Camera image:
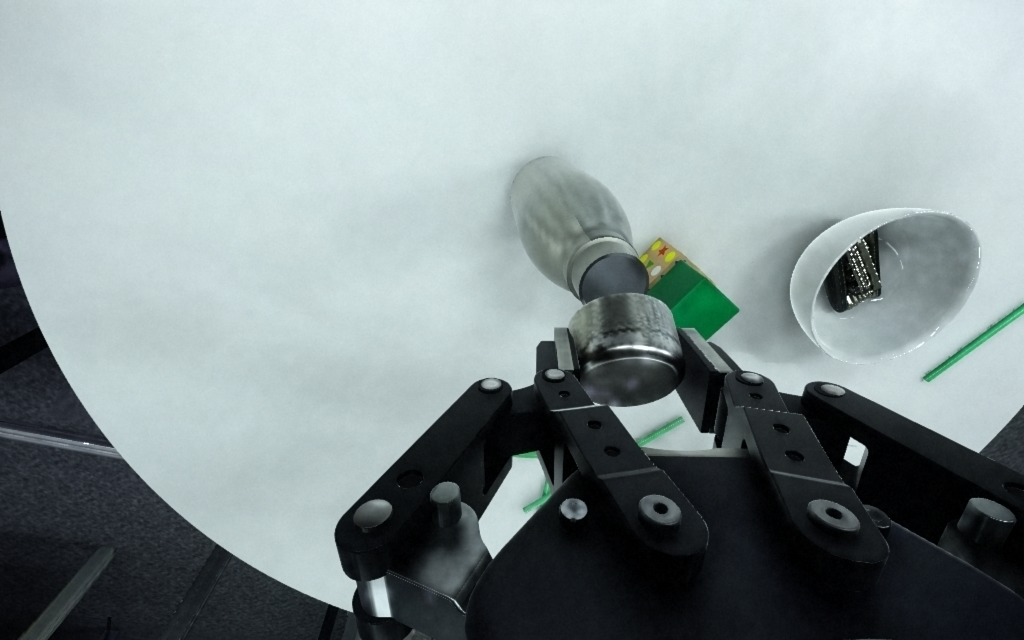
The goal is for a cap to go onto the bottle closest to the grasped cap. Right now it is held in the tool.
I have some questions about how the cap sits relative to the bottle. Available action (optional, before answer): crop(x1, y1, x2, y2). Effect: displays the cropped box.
crop(510, 230, 710, 430)
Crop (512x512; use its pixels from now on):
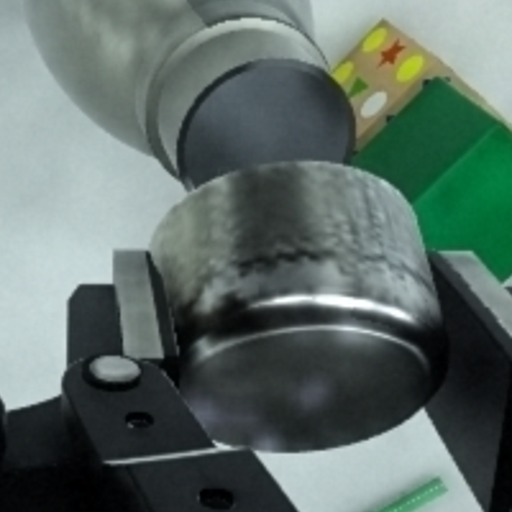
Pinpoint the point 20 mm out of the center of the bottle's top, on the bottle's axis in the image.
(301, 192)
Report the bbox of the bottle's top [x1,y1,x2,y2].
[176, 57, 355, 226]
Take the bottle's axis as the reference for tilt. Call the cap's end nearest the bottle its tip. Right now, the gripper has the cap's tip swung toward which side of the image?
Right
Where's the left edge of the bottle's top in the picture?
(175, 147)
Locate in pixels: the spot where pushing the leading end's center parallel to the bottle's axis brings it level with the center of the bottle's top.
(227, 162)
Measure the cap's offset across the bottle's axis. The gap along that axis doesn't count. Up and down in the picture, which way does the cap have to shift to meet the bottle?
Up
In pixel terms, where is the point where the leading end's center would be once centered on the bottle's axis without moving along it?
(325, 223)
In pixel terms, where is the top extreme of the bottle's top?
(276, 56)
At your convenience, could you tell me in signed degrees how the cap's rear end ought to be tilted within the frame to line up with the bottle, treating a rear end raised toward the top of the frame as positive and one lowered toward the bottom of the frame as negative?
+24°
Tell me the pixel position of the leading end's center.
(278, 242)
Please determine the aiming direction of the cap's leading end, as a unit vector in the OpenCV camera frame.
[0.03, -0.77, 0.64]
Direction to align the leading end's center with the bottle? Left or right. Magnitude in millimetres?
6.7 mm right
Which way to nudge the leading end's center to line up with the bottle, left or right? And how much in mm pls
6.7 mm right
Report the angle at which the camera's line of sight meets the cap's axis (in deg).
52
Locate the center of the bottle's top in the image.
(266, 145)
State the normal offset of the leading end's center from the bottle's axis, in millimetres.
7.4
